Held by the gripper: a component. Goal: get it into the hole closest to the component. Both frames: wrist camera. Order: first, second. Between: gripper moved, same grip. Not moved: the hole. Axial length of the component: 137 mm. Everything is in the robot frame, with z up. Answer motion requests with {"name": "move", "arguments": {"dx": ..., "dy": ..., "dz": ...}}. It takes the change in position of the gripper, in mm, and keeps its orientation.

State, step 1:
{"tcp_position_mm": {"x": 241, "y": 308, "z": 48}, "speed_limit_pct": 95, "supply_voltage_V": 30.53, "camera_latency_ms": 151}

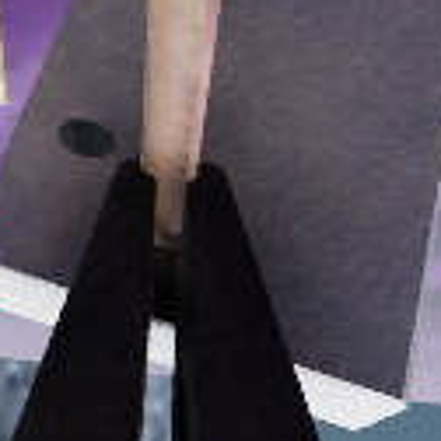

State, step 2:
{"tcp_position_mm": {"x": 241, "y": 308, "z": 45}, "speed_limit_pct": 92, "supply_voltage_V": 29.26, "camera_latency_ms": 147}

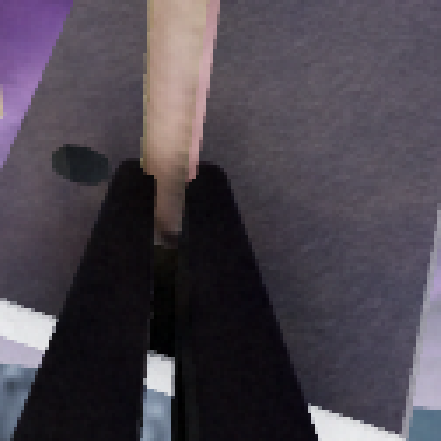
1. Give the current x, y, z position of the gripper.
{"x": 241, "y": 308, "z": 45}
